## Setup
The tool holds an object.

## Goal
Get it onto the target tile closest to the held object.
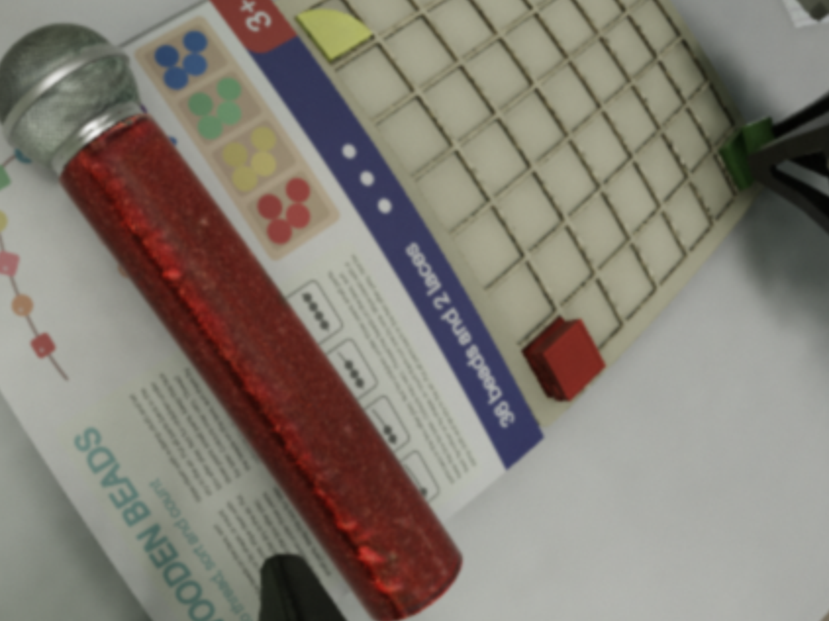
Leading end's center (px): (758, 145)
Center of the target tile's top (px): (747, 156)
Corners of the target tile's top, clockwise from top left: (745, 124), (767, 164), (749, 188), (727, 147)
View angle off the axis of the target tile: 52.3 degrees
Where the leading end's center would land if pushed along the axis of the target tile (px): (746, 150)

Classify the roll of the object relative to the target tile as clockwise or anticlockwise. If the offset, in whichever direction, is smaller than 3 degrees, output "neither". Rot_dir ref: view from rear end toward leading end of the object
Clockwise

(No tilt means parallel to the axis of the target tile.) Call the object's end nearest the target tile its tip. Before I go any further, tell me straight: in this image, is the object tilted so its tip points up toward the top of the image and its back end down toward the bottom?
Yes

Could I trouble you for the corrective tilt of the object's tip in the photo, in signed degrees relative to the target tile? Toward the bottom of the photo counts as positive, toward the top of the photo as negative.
+9.1°

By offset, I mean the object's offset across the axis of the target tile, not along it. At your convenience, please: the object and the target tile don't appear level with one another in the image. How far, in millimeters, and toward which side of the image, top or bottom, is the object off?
Toward the top, 3 mm

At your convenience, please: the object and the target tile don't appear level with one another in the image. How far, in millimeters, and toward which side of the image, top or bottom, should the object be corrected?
Toward the bottom, 3 mm
